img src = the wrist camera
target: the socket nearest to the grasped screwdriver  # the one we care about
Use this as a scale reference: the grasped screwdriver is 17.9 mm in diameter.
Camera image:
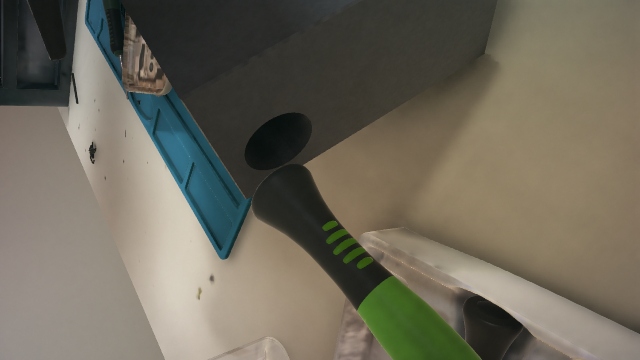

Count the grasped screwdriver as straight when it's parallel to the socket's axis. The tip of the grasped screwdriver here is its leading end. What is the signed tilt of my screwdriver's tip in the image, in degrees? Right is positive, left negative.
-8°
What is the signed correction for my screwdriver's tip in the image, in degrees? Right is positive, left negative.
8°
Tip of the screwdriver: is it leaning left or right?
Left.
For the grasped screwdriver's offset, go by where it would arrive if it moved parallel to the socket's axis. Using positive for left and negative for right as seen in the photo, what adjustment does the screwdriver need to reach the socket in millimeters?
-7.3 mm
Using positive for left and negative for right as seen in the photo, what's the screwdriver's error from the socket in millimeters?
+7.3 mm
